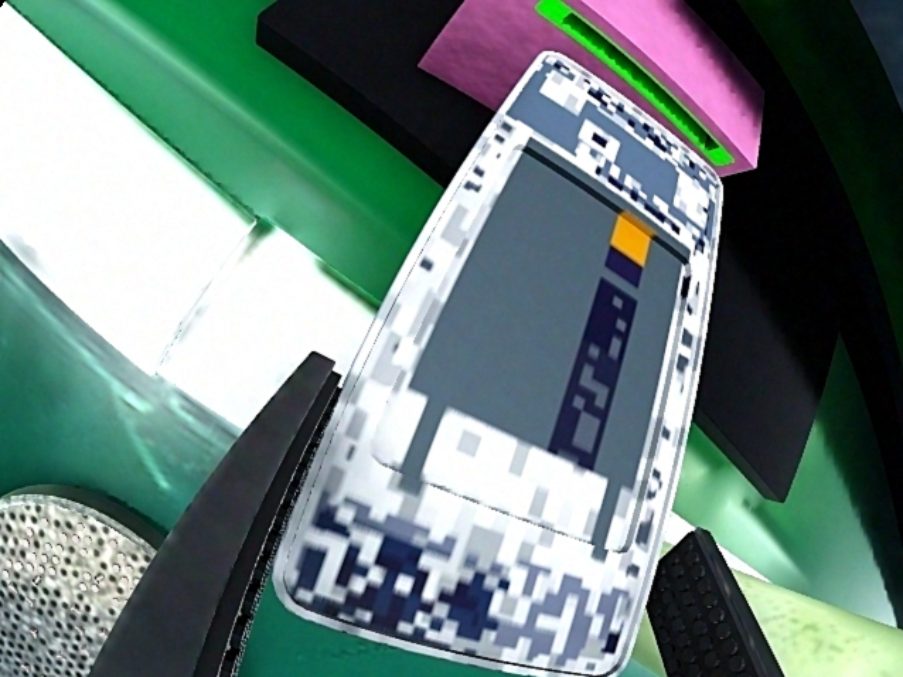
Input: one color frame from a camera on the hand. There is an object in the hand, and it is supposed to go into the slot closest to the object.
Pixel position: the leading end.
[638, 116]
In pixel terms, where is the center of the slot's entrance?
[647, 85]
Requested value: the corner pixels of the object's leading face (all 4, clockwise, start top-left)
[556, 49], [718, 173], [705, 181], [546, 63]
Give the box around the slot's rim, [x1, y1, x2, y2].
[558, 12, 720, 151]
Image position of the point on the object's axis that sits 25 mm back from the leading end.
[625, 156]
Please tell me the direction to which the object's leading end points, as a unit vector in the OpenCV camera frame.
[0.30, -0.90, 0.32]
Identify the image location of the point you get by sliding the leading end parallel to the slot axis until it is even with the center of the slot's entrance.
[649, 81]
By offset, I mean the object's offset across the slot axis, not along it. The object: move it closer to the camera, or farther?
Farther
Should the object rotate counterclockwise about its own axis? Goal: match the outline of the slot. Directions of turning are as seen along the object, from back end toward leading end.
no
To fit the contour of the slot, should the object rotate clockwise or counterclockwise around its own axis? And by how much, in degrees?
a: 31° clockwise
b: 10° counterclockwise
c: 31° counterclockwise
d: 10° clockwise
d
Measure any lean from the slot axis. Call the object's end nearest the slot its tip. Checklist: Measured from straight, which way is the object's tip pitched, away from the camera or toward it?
The tip is pitched 14° away from the camera.
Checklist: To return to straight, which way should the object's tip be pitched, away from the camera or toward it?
The tip should be pitched 14° toward the camera.
